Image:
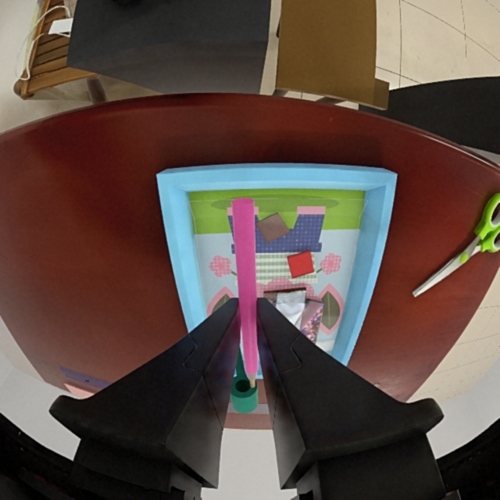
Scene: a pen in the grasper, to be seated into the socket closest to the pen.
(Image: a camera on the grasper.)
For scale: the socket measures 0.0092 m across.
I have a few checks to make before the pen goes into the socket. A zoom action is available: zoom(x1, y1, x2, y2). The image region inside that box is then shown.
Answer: zoom(200, 340, 300, 440)
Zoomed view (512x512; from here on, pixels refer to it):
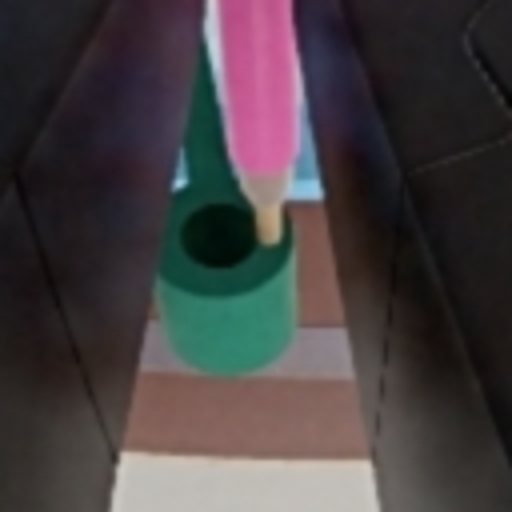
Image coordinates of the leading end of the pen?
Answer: [269, 235]
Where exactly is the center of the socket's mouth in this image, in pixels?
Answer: [219, 235]
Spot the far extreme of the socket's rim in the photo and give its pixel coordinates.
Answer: [217, 203]
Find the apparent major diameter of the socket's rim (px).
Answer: 80 px
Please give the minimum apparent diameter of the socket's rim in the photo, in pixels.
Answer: 65 px
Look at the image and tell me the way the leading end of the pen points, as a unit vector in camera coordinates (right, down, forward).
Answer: [0.04, 0.88, 0.47]
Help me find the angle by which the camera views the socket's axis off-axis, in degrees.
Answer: 30.7°
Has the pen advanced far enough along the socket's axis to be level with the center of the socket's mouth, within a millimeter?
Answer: Yes
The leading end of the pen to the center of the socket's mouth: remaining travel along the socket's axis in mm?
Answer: 0.7 mm
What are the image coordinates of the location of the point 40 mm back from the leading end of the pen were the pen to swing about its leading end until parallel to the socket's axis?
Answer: [257, 19]
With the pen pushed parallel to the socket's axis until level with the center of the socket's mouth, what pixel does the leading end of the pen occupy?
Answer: [269, 238]
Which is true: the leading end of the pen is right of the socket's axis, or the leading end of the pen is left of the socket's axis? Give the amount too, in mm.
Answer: Right, 5.7 mm
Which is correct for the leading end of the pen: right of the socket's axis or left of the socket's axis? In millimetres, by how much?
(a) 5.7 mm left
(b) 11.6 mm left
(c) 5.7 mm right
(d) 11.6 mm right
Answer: c
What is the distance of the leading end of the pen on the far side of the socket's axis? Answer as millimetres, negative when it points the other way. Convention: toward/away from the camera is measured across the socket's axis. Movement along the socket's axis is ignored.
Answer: -1.0
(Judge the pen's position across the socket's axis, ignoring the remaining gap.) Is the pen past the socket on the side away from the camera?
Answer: No
